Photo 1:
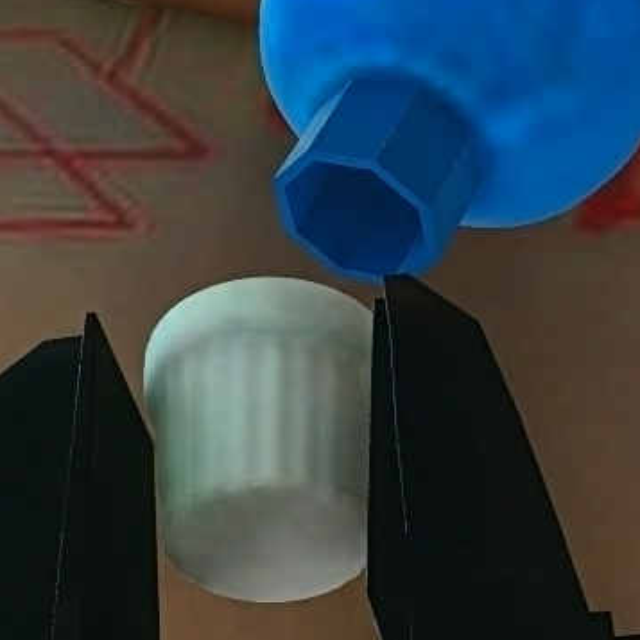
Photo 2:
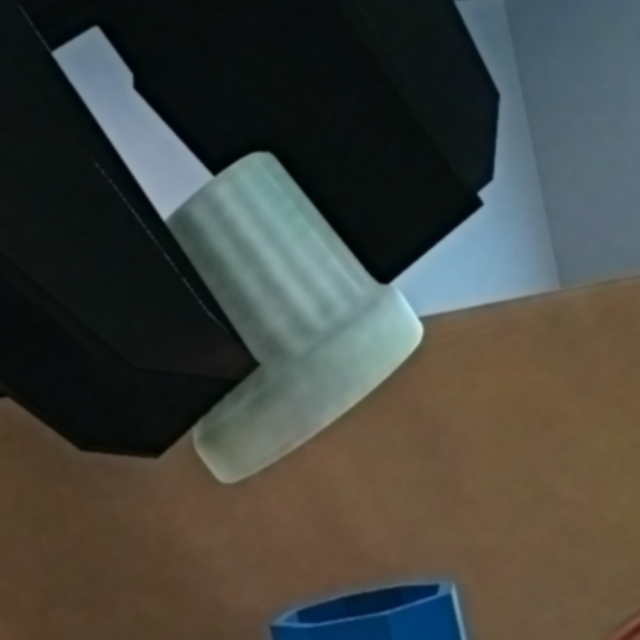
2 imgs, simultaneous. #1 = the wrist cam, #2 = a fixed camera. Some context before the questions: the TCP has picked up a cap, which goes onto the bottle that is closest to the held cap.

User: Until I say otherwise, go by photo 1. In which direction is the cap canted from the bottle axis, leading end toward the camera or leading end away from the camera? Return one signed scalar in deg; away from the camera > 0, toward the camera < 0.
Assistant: 13.2
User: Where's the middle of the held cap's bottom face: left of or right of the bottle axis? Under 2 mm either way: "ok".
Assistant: ok
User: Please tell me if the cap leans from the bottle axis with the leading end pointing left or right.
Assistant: Left
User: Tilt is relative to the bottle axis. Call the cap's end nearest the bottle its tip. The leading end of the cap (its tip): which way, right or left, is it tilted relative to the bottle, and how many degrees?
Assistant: Left, 22.5°
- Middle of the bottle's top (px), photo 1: [355, 220]
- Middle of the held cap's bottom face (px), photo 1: [270, 358]
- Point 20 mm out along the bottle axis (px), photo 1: [277, 348]
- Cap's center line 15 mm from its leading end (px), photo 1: [269, 473]
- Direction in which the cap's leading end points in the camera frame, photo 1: [0.01, -0.75, 0.66]
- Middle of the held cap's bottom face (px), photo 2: [318, 413]
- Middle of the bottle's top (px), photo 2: [360, 603]
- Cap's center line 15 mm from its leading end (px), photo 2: [235, 297]
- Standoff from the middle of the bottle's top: 21.5 mm
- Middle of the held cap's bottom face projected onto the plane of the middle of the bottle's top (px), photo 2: [361, 603]
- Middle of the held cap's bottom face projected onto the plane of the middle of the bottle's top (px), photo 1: [353, 220]
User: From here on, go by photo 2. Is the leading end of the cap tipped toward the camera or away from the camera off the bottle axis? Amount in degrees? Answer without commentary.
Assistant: 14.7 deg away
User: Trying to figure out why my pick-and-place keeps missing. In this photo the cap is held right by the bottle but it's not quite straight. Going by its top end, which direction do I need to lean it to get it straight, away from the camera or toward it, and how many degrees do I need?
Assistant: Away from the camera, 14.7°
